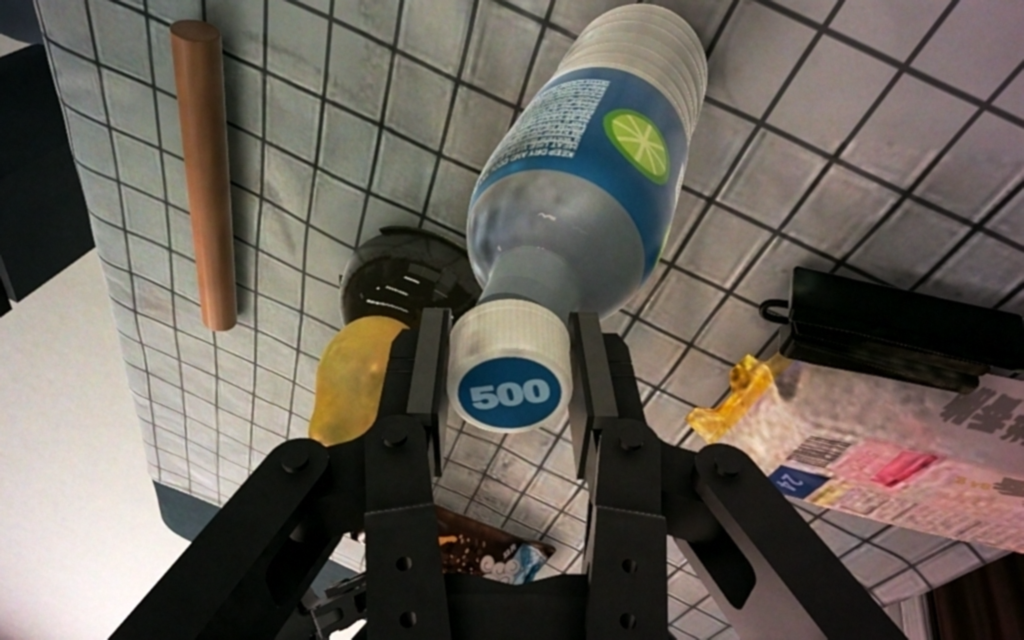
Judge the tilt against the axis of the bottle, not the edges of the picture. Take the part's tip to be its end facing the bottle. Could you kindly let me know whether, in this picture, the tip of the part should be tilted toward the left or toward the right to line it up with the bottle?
The tip should be tilted toward the right.
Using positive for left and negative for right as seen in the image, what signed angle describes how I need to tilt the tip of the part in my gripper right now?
-17°
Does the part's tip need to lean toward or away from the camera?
It needs to lean toward the camera.
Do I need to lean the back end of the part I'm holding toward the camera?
No.
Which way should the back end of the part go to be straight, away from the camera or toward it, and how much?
Away from the camera, 7 degrees.
